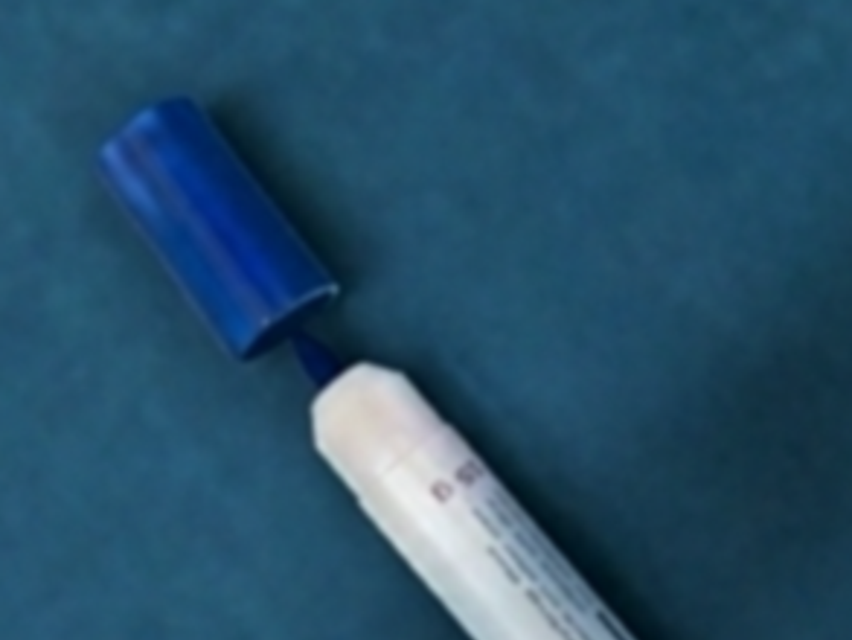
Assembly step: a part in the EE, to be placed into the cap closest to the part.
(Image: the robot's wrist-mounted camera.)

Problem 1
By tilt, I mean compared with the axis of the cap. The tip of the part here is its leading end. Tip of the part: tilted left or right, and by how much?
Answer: Left by 3°
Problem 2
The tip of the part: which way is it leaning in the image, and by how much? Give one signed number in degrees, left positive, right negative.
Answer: 3°
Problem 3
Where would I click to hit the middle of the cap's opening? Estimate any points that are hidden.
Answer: (287, 326)
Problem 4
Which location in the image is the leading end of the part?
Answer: (295, 334)
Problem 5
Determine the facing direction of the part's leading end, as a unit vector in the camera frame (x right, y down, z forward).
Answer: [-0.65, -0.76, 0.02]
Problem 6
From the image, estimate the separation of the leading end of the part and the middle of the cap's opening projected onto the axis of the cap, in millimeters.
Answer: 1.1 mm
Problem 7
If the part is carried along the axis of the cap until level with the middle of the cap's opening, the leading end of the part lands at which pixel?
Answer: (290, 327)
